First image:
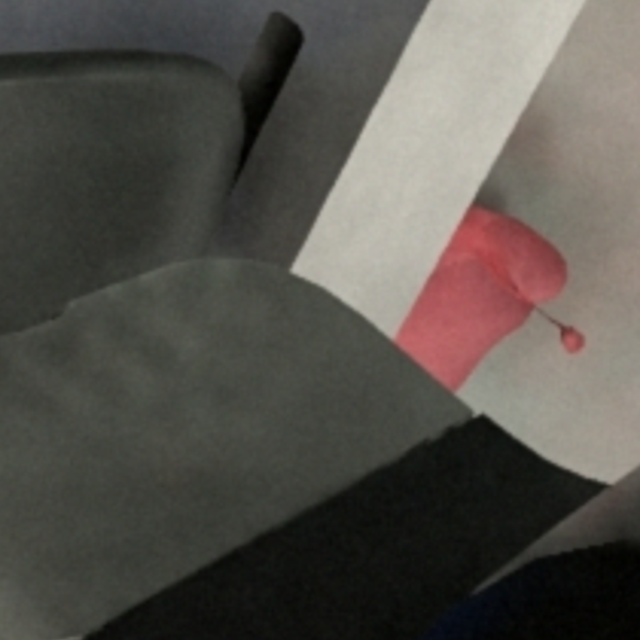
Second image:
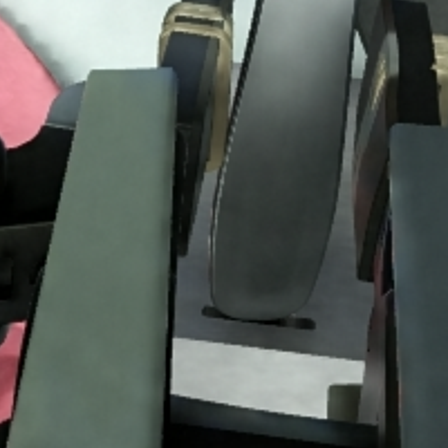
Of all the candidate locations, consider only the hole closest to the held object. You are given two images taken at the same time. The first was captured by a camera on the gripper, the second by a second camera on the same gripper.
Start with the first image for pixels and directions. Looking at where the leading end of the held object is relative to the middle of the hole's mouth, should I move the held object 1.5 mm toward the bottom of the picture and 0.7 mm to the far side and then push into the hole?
No. That move goes the wrong way. Turn the held object 9° clockwise, as seen from its back end. Shift the held object 1.5 mm toward the top of the picture and 0.7 mm to the far side. Then guide it straight in.
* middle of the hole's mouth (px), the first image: (223, 160)
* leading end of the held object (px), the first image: (220, 186)
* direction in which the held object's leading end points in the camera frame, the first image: [0.70, -0.09, 0.70]
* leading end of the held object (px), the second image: (256, 317)
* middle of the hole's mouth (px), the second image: (258, 317)
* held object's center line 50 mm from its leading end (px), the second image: (298, 70)
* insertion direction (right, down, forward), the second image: [-0.12, 0.89, 0.45]
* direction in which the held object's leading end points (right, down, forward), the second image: [-0.12, 0.88, 0.46]
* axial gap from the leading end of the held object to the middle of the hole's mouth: 1.4 mm
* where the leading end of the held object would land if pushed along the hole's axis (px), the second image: (255, 323)
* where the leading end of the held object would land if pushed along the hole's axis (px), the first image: (236, 183)
